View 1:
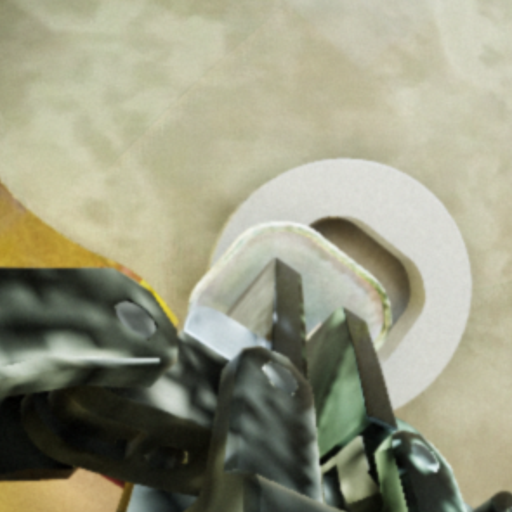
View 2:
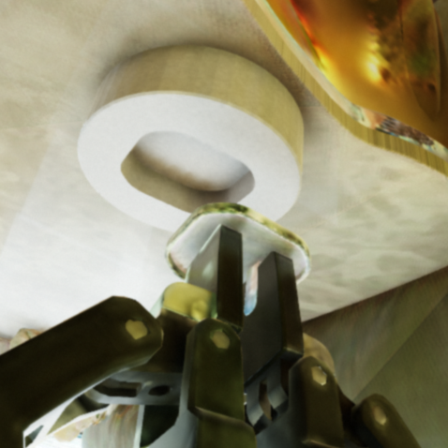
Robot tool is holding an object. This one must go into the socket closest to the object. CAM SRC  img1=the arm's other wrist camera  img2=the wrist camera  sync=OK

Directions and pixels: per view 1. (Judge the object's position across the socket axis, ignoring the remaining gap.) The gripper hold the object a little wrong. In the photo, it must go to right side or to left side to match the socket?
Right side
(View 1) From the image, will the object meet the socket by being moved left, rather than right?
No
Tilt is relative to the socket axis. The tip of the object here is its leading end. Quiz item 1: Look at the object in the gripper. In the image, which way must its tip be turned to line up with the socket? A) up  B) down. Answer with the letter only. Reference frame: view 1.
B
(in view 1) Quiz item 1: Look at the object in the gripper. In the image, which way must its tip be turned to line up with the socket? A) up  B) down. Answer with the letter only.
B
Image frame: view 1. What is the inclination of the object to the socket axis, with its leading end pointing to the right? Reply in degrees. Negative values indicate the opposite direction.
3
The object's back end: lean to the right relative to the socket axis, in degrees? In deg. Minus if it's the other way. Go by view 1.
-3
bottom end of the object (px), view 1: (290, 315)
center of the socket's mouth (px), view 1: (348, 296)
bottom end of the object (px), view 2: (238, 254)
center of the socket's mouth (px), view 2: (186, 177)
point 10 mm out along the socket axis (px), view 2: (181, 201)
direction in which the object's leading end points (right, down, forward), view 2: [0.10, -0.63, 0.77]
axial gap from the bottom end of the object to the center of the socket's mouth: 29 mm
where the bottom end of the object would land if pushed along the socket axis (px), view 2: (247, 179)
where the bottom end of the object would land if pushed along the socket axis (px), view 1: (273, 297)
